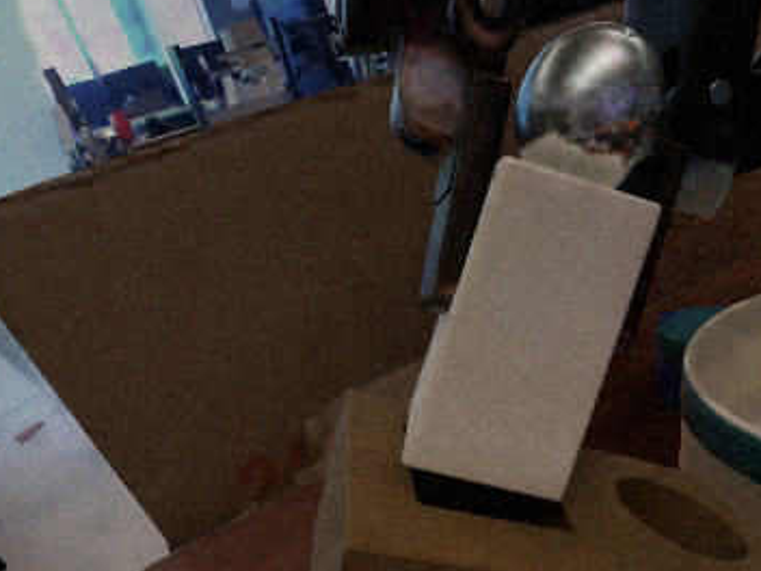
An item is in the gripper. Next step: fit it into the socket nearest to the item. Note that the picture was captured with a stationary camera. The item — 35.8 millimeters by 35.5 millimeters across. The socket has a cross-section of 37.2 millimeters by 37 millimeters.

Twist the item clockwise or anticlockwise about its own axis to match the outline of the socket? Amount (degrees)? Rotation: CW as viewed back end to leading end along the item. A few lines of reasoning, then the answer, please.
Across its leading end, its midline runs from (405, 433) to (547, 468)
Matched to the socket, that would run from (405, 438) to (544, 463)
So it's rolled about 9° clockwise
=> anticlockwise, 9°
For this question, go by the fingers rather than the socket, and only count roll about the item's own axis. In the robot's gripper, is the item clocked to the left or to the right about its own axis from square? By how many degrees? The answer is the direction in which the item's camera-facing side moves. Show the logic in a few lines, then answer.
Across its leading end, its midline runs from (405, 433) to (547, 468)
Square in the fingers, that would run from (405, 438) to (544, 464)
So it's rolled about 8° to the left
=> left, 8°
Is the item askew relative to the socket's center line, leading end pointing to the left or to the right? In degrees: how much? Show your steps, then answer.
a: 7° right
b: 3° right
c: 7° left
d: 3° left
Leading end at (477, 451)
50 mm back along its center line: (552, 223)
If it were straight, that would be at (567, 228)
The difference has a component of 15.4 px to the left
At about 5.19 px/mm, that's 15.4 / 5.19 = 3.0 mm
Its back end leans asin(3.0 / 50) = 3° that way, so its leading end points to the right
=> b
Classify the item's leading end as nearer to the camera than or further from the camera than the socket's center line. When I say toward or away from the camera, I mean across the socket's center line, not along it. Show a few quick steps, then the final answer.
Leading end at (477, 451), socket at (482, 473)
Gap along the axis ≈ 3.3 mm
Pushed straight in, it lands at (472, 463)
Its miss has a component of 5.9 px further from the camera
Scale that way ≈ 1.77 px/mm
Offset = 5.9 / 1.77 = 3.3 mm
=> further
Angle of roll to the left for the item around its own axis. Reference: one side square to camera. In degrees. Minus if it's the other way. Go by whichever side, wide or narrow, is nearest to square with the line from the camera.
-11
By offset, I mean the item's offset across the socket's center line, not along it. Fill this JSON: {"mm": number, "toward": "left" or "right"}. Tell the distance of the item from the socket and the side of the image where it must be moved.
{"mm": 3.2, "toward": "right"}
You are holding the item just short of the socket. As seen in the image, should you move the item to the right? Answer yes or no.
Yes
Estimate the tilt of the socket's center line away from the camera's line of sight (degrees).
65°
